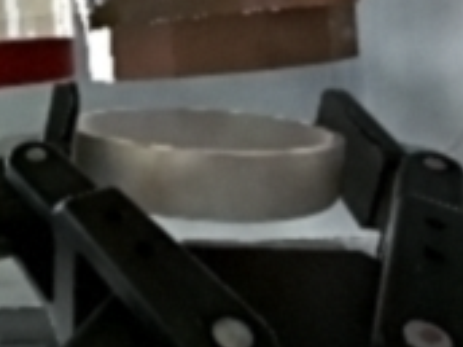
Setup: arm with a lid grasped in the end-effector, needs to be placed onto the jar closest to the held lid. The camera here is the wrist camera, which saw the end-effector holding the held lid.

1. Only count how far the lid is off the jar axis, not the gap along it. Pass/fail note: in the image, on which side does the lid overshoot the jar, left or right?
Left
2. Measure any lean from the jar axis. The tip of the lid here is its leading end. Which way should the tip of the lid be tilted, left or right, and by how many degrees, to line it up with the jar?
Left, 8 degrees
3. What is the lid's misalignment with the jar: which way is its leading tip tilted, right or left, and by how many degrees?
Right, 8 degrees
